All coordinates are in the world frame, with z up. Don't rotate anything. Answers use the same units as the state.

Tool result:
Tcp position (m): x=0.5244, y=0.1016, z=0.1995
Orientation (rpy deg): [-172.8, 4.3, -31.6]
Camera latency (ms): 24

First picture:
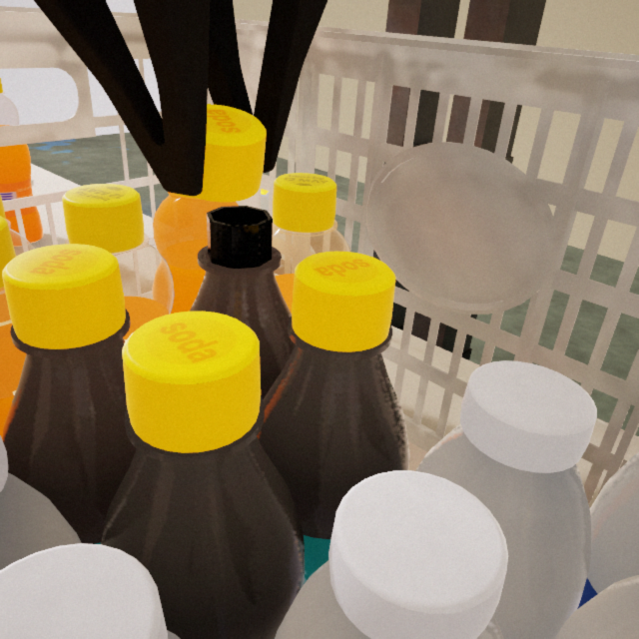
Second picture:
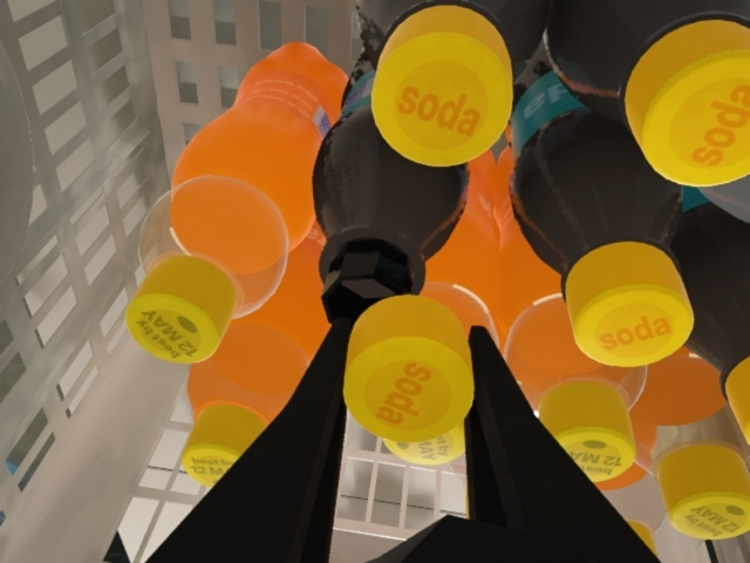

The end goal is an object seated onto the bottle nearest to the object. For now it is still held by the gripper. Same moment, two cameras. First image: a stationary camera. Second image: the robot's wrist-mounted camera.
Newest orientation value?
[-172.8, 4.3, -31.6]
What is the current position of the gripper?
x=0.5244, y=0.1016, z=0.1995
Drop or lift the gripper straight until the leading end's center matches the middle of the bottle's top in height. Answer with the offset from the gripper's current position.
x=0.0000, y=0.0000, z=-0.0152
